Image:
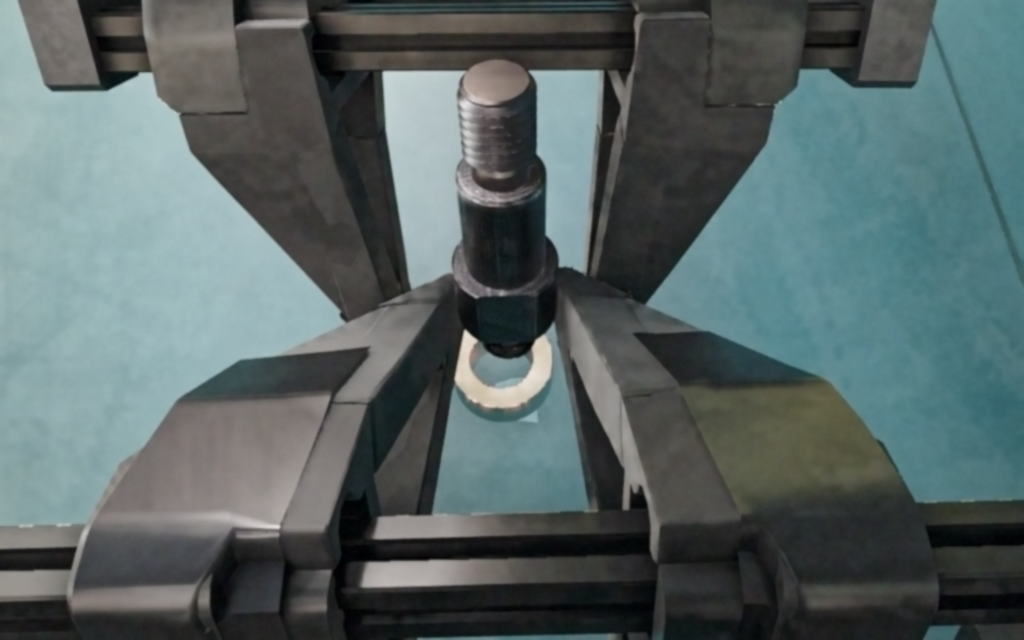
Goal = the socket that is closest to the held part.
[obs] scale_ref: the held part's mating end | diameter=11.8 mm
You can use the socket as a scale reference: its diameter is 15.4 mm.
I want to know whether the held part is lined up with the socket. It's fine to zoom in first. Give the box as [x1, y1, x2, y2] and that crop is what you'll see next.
[360, 190, 630, 460]
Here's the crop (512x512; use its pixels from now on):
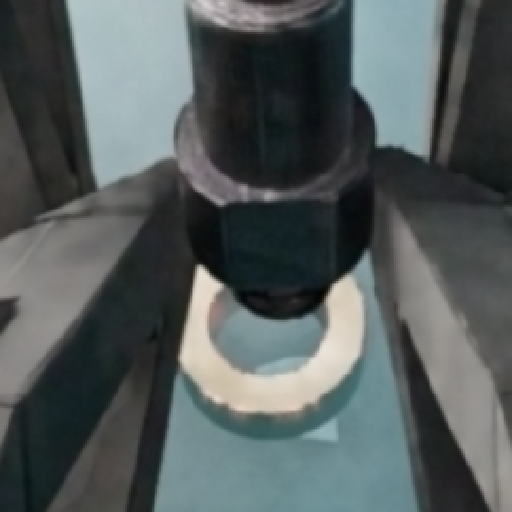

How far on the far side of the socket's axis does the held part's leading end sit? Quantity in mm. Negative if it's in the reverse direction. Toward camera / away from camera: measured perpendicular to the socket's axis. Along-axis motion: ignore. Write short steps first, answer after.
Lower end at (280, 283), socket at (268, 320)
Gap along the axis ≈ 21.7 mm
Pushed straight in, it lands at (287, 358)
Its miss has a component of 39.7 px toward the camera
Scale that way ≈ 7.24 px/mm
Offset = 39.7 / 7.24 = 5.5 mm
Answer: -5.5

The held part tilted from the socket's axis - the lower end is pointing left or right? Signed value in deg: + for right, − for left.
-1

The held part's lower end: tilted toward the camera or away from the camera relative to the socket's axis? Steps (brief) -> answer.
Lower end at (280, 283)
30 mm back along its center line: (272, 107)
If it were straight, that would be at (268, 145)
The difference has a component of 38.5 px away from the camera
At about 8.91 px/mm, that's 38.5 / 8.91 = 4.3 mm
Its back end leans asin(4.3 / 30) = 8° that way, so its lower end points toward the camera
Answer: Toward
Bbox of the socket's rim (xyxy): [207, 266, 328, 376]
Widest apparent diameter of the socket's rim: 121 px
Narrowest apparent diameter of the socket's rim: 109 px
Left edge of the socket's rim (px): (207, 327)
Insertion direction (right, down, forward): [0.03, 0.46, 0.89]
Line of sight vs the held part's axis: 34°
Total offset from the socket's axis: 5.8 mm
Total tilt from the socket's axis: 8°
